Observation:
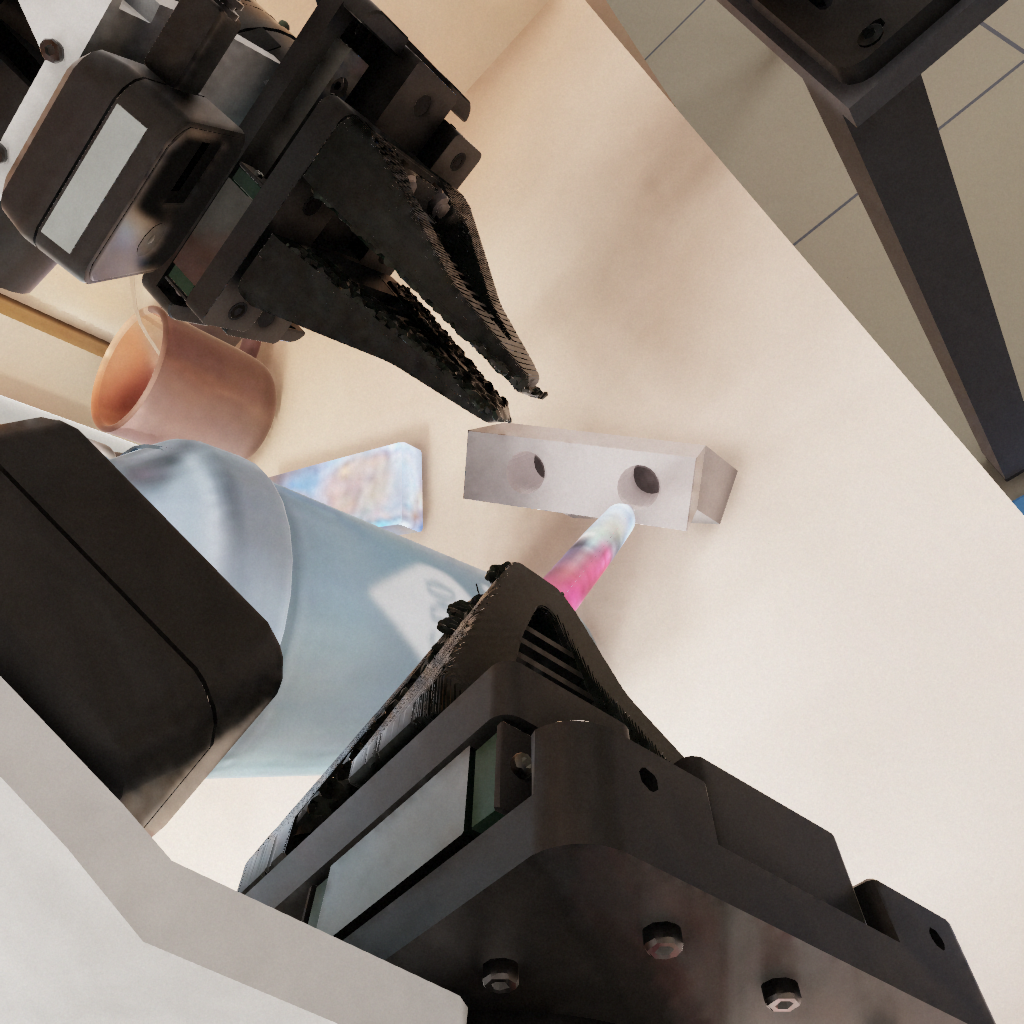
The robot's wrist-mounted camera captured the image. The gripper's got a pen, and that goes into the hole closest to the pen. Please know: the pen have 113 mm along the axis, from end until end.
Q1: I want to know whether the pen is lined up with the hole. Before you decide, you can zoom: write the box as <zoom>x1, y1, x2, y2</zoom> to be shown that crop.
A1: <zoom>520, 430, 690, 600</zoom>
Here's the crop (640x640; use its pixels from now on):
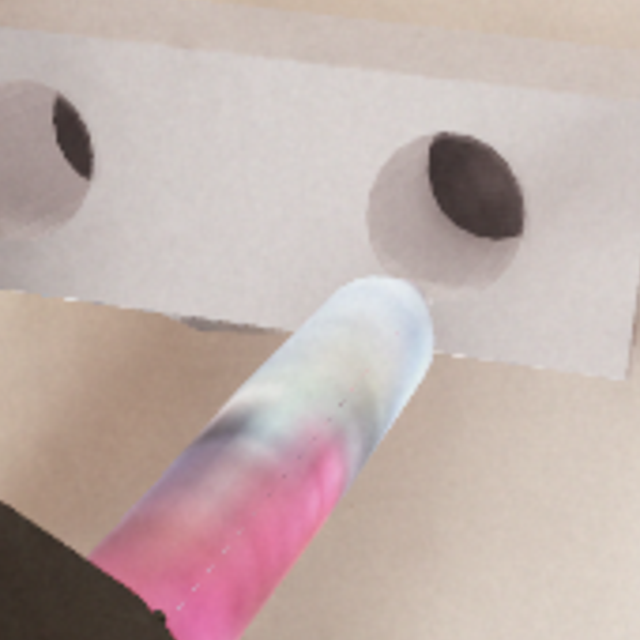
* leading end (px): [405, 302]
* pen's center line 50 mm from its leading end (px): [254, 488]
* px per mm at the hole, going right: 11.1
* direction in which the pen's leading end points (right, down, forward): [0.36, -0.28, 0.89]
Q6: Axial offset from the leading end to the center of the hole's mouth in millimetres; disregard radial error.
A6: Unclear when looking along the axis: probably 0 to 17 mm. A side view would help.
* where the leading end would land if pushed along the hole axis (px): [412, 295]
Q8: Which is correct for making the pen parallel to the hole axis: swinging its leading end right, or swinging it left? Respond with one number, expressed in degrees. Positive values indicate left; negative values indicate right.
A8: +3
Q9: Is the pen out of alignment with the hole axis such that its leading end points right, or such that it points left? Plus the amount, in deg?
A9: right, 3°
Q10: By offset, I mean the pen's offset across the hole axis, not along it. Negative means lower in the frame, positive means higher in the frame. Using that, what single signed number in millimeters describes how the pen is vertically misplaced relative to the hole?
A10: -7.4 mm
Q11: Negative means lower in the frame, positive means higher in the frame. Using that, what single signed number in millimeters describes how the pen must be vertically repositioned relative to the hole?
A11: +7.4 mm
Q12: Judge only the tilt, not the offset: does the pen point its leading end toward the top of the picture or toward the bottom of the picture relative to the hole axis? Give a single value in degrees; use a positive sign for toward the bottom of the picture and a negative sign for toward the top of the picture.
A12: -6
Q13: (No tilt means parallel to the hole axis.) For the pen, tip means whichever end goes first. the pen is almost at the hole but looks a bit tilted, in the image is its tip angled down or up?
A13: its tip is angled up.
